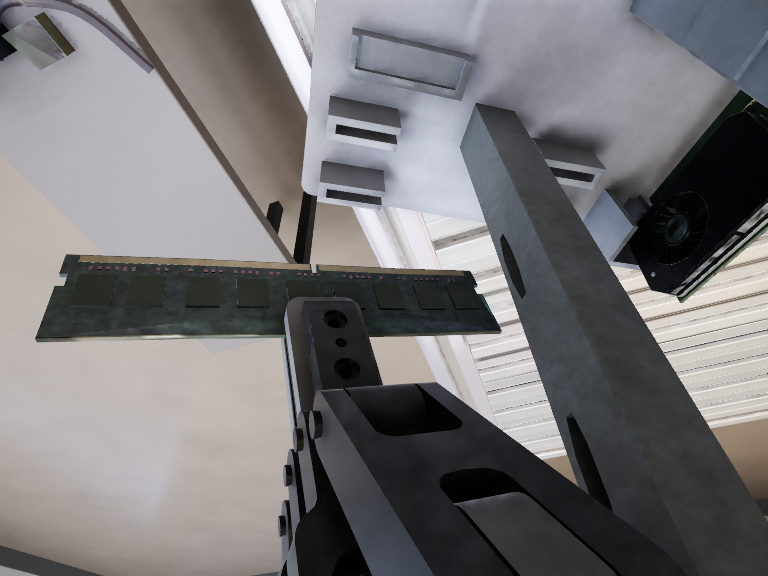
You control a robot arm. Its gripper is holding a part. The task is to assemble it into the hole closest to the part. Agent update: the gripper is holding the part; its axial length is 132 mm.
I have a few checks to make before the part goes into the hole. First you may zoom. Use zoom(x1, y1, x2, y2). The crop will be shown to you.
zoom(120, 110, 530, 520)
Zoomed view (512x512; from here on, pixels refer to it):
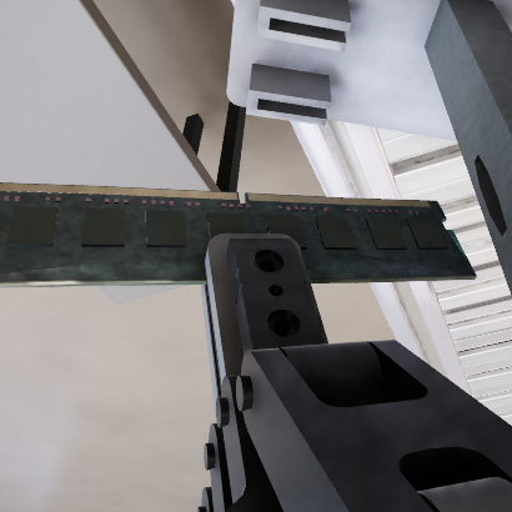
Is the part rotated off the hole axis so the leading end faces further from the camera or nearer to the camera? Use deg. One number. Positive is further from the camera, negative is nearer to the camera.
10
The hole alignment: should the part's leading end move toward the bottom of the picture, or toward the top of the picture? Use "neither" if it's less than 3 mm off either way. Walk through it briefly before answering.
Leading end at (455, 237), hole at (488, 193)
Gap along the axis ≈ 8.3 mm
Pushed straight in, it lands at (481, 241)
Its miss has a component of 48.5 px toward the bottom of the picture
Scale that way ≈ 3.38 px/mm
Offset = 48.5 / 3.38 = 14.3 mm
Answer: up
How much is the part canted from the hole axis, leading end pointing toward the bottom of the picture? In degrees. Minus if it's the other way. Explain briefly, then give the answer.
Leading end at (455, 237)
50 mm back along its center line: (292, 235)
If it were straight, that would be at (287, 216)
The difference has a component of 16.6 px toward the bottom of the picture
At about 3.69 px/mm, that's 16.6 / 3.69 = 4.5 mm
Its tail end leans asin(4.5 / 50) = 5° that way, so its leading end points toward the top of the picture
Answer: -5
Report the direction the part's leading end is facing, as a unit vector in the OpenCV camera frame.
[0.94, 0.02, 0.35]
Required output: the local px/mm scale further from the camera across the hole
1.5
